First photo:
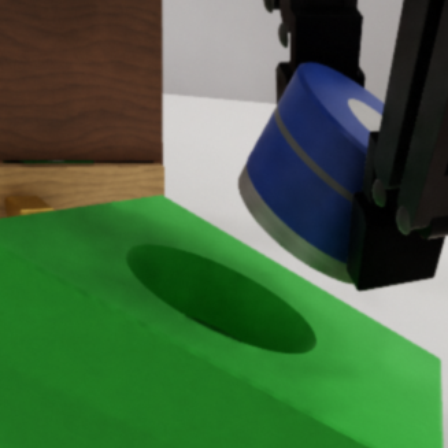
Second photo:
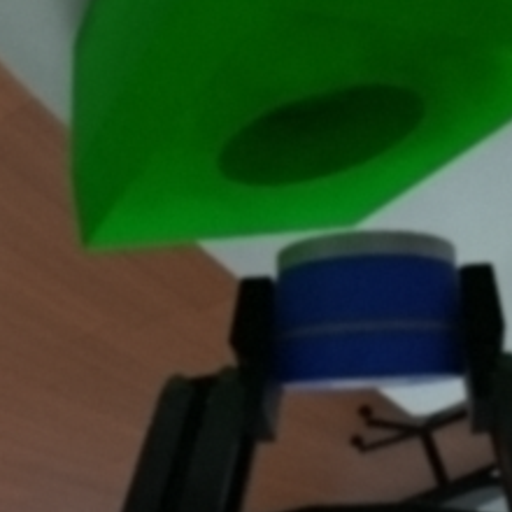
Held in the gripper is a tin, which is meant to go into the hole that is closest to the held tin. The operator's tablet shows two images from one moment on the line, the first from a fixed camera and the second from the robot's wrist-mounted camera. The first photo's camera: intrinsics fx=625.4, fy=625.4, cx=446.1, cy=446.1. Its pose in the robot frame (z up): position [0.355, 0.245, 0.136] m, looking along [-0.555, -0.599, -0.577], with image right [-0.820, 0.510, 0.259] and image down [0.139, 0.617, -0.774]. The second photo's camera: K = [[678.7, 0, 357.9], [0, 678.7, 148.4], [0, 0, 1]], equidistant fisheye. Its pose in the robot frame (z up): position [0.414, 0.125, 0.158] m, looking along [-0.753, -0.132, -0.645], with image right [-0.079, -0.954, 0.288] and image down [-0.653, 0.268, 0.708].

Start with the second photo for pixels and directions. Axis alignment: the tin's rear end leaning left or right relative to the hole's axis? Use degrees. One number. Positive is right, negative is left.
-15
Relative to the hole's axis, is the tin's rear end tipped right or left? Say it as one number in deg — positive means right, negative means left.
-15
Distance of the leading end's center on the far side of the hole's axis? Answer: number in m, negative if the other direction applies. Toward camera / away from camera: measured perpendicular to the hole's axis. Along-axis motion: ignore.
0.0128
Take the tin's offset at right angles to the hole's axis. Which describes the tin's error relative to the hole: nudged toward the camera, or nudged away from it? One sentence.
It's nudged away from the camera.
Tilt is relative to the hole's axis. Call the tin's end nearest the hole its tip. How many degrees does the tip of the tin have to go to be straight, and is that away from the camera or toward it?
3°, toward the camera
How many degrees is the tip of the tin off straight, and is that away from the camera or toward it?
3°, away from the camera
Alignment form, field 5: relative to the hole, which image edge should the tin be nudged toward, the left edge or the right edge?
Left edge
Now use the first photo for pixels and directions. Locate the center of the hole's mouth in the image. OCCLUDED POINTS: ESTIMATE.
(228, 298)
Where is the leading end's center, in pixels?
(314, 226)
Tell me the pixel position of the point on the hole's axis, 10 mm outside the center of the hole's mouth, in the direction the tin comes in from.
(246, 259)
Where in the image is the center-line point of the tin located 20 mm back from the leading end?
(362, 154)
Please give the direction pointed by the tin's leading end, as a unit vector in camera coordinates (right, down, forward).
[-0.62, 0.59, 0.51]
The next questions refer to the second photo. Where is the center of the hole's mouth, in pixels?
(322, 141)
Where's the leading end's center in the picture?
(365, 255)
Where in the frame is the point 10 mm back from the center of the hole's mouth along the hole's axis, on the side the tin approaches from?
(337, 186)
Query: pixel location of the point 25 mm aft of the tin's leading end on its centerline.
(371, 374)
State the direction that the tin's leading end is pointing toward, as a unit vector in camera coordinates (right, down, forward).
[-0.04, -0.92, 0.39]
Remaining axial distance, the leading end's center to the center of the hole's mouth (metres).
0.0223 m
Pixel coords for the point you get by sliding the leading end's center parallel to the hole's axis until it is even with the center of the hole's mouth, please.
(335, 159)
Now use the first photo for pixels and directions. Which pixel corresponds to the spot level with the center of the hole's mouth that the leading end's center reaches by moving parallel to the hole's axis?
(273, 309)
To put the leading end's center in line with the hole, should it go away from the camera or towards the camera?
towards
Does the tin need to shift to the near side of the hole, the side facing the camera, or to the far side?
near
